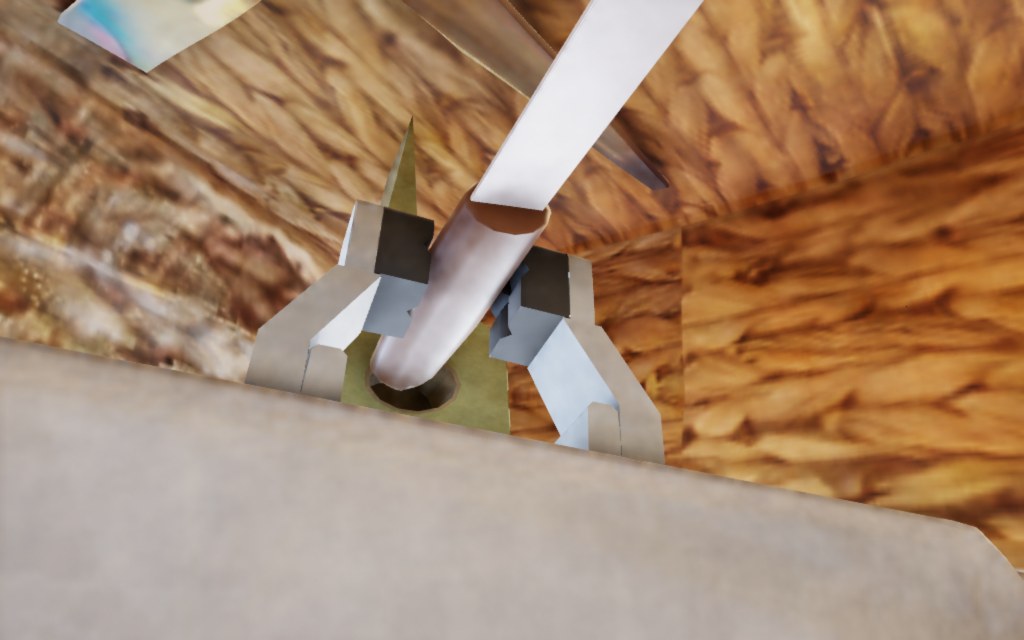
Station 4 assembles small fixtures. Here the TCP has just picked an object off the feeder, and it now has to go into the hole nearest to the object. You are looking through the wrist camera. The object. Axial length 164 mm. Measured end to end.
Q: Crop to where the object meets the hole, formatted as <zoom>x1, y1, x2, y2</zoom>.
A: <zoom>300, 270, 520, 490</zoom>
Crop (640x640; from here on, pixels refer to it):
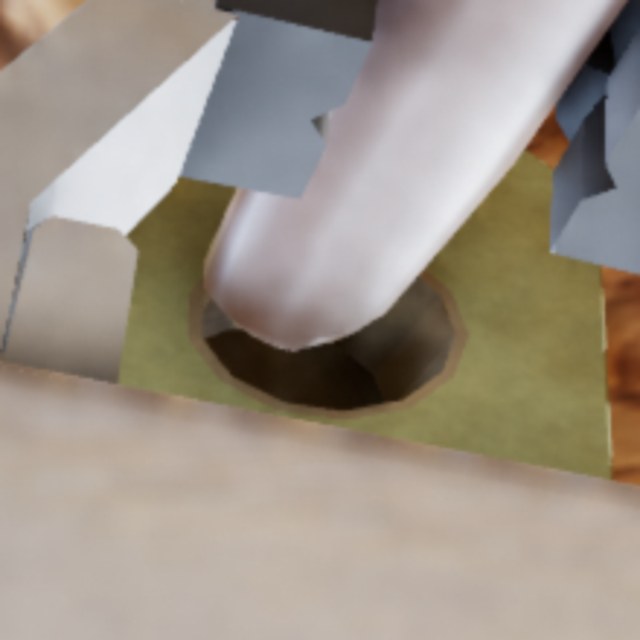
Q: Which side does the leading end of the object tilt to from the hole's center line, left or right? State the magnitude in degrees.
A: Right, 1 degree
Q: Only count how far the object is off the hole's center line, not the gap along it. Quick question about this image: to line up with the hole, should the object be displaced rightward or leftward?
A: It should be displaced rightward.
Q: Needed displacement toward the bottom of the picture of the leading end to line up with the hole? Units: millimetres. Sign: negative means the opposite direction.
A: +0.6
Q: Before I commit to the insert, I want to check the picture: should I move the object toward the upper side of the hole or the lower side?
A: Move it toward the lower side in the picture.
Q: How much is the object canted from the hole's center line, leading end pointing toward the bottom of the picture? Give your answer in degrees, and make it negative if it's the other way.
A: -2
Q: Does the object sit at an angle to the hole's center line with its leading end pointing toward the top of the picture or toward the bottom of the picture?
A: Up
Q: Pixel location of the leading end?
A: (292, 294)
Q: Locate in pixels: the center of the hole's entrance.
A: (331, 325)
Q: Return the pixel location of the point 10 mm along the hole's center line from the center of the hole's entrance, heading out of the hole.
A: (360, 286)
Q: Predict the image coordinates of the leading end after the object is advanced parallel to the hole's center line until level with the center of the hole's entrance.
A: (279, 312)
